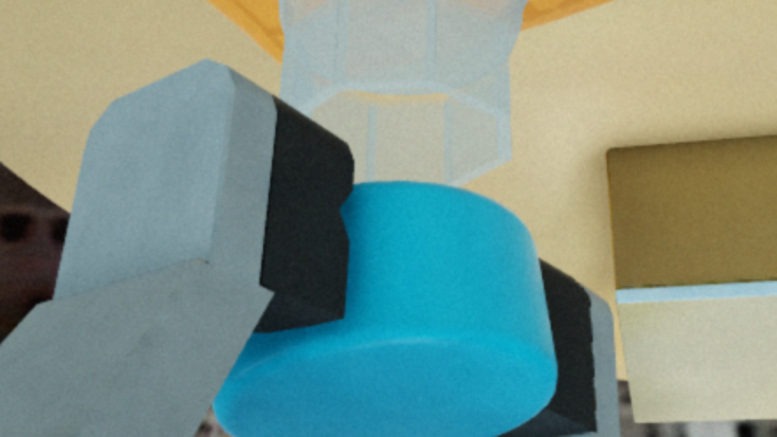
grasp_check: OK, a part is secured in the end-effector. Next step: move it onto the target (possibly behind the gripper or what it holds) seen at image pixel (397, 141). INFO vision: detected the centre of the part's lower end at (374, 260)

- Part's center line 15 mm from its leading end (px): (387, 410)
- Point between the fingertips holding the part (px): (386, 196)
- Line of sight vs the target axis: 61°
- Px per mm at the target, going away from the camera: 4.5
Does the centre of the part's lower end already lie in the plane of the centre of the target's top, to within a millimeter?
No
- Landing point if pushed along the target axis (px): (380, 124)
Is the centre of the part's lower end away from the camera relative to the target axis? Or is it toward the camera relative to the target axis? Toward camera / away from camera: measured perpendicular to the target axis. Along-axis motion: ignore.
Toward
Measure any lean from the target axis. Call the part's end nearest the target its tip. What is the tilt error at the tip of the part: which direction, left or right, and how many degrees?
Left, 6°
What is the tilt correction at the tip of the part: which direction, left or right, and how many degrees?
Right, 6°
